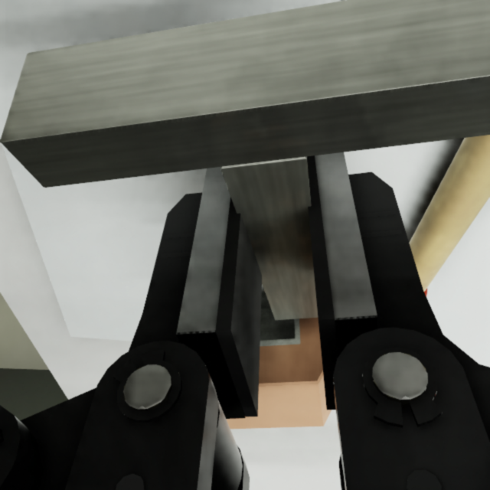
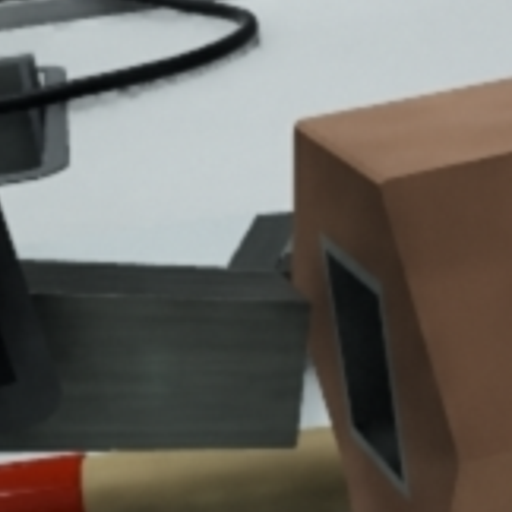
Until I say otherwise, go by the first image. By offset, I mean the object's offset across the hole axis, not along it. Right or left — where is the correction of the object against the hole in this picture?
Left

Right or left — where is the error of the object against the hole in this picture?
Right

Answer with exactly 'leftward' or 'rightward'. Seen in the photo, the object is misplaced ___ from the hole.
rightward

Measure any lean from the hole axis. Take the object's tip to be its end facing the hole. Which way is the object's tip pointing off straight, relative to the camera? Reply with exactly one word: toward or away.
away

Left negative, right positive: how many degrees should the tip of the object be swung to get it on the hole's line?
-2°

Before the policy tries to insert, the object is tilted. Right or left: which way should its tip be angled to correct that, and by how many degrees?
Left, 2 degrees

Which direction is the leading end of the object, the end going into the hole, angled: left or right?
right
